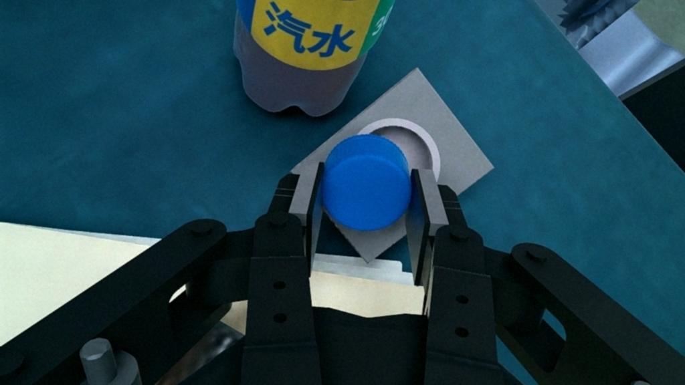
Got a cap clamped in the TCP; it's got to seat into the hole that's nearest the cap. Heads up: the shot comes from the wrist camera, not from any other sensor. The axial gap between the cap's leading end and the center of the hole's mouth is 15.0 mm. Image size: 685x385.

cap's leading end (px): (366, 172)
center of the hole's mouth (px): (392, 166)
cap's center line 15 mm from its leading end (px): (366, 193)
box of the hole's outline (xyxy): [352, 125, 432, 205]
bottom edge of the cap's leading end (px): (365, 208)
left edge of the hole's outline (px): (352, 166)
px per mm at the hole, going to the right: 2.5
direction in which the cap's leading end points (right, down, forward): [0.04, -0.50, 0.87]
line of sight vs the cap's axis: 28 deg
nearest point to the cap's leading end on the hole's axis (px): (394, 171)
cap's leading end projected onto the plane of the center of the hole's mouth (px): (365, 167)
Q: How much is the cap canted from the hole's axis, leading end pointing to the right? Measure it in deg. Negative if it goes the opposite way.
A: 0
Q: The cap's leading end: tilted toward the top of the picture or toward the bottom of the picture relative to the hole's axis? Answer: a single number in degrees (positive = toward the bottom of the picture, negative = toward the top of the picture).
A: -19
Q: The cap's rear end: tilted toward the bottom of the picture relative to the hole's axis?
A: yes
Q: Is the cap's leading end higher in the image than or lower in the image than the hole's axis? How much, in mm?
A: lower, 0.4 mm
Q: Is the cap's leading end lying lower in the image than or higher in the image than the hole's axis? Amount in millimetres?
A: lower, 0.4 mm
